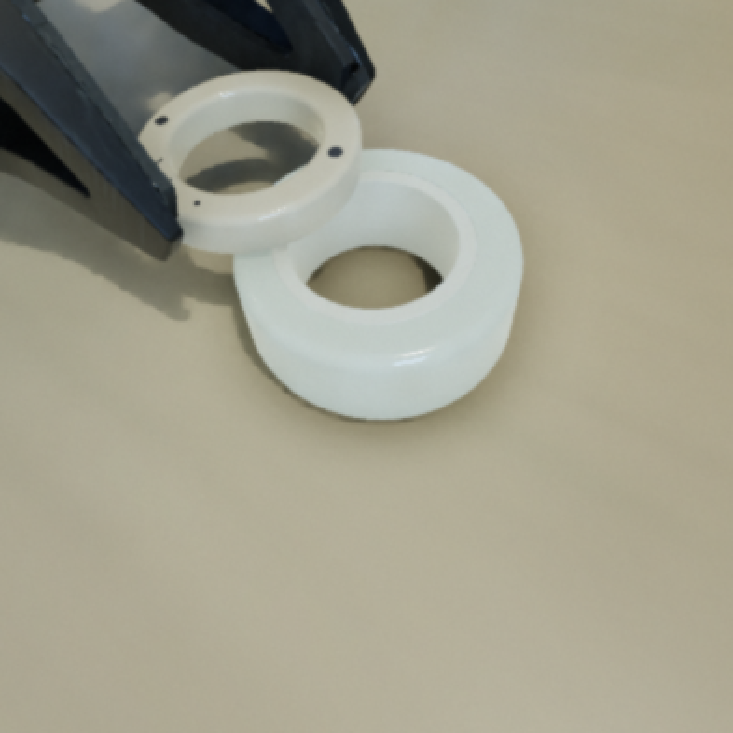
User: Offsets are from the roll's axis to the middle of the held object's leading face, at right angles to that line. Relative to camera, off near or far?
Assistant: Far
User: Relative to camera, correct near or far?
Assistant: Near
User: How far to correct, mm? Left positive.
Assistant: -17.7 mm
